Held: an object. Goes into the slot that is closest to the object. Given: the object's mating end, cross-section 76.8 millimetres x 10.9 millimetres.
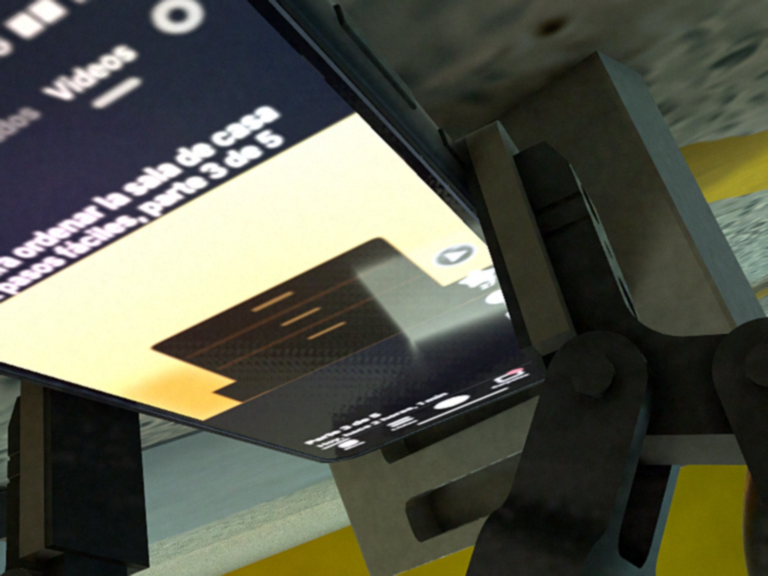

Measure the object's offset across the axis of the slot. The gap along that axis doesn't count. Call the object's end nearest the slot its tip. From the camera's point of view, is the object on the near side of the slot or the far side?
The far side.
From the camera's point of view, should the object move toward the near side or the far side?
Toward the near side.
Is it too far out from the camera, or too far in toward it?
Too far out from the camera, 2.2 mm.
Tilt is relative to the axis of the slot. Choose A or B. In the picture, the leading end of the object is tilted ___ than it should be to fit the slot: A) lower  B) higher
A
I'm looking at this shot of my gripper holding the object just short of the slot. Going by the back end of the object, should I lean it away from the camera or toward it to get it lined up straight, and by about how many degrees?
Away from the camera, 13°
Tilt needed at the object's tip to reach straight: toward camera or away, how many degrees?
Toward, 13°
